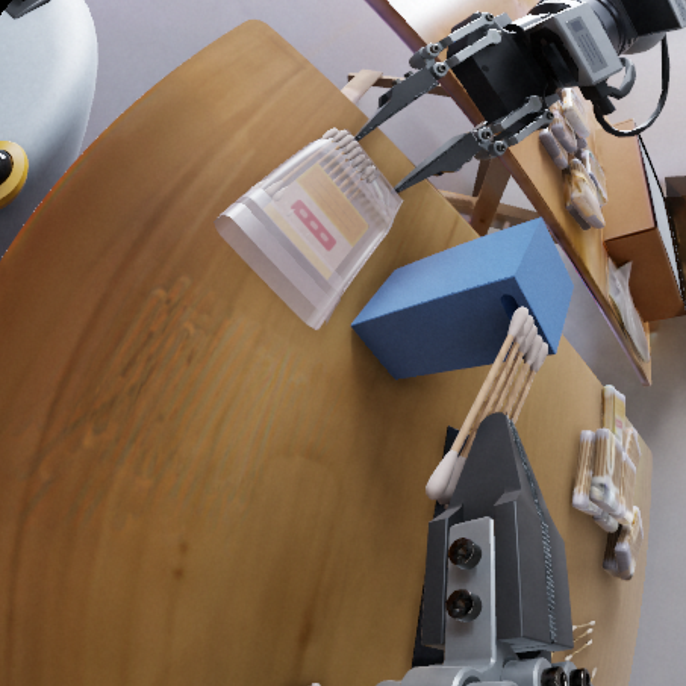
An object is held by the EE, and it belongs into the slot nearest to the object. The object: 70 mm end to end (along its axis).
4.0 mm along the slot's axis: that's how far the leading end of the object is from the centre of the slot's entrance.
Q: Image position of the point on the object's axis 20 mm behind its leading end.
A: (515, 369)

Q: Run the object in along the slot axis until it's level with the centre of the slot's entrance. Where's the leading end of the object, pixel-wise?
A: (536, 319)

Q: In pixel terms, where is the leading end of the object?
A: (534, 326)

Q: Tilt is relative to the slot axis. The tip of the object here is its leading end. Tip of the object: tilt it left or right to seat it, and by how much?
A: Left by 3°

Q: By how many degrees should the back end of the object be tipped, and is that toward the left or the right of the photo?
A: 3°, toward the right.

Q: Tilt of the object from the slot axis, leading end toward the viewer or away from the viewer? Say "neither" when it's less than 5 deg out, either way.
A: neither

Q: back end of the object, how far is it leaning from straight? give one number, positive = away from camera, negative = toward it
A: +3°

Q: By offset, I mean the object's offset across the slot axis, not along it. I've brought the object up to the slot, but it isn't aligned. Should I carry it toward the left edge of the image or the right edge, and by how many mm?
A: The left edge, 6.5 mm

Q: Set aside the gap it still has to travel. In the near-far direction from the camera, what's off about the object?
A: It's too near the camera.

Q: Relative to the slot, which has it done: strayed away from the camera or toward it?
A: toward

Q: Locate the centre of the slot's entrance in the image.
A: (517, 319)
